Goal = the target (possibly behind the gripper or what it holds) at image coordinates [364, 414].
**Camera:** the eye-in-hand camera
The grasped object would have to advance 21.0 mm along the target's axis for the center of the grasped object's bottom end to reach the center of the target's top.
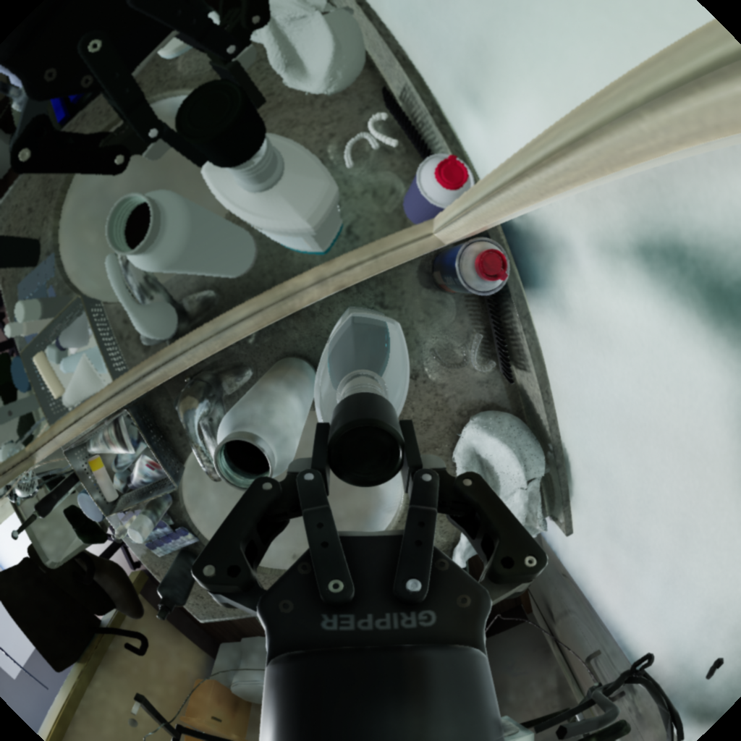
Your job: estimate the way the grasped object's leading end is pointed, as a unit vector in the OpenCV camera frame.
[-0.05, -0.28, 0.96]

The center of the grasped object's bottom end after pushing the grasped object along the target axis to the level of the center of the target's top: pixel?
(363, 410)

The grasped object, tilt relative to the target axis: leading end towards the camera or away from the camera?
Towards

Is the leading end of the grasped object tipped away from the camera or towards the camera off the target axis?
Towards

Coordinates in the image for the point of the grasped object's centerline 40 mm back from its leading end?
(366, 456)

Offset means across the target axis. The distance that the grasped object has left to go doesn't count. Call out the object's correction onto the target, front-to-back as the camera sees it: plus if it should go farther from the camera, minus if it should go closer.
+2.4 mm

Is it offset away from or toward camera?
Toward

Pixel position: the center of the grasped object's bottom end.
(364, 422)
